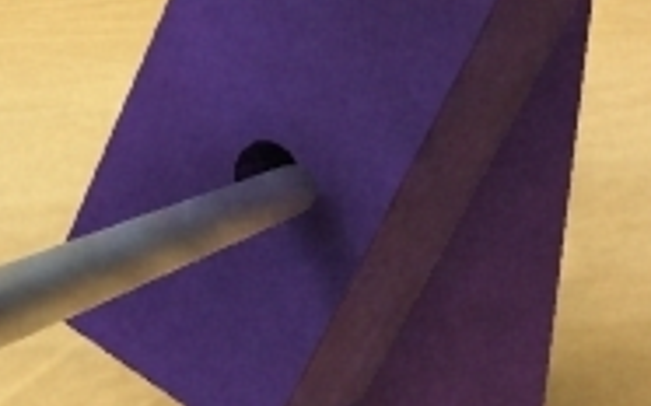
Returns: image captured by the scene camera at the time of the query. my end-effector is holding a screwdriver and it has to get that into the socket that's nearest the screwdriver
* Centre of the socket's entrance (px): (267, 178)
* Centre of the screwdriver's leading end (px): (297, 187)
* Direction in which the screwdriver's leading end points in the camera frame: [0.22, -0.27, 0.94]
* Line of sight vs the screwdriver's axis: 20 deg
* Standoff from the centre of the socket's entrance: 2 mm
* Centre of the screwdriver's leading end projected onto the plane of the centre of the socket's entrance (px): (304, 185)

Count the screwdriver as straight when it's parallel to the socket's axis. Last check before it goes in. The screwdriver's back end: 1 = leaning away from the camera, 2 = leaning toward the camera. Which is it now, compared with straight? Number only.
2

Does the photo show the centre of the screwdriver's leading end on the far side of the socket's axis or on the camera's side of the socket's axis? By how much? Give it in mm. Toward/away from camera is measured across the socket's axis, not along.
Camera's side, 4 mm
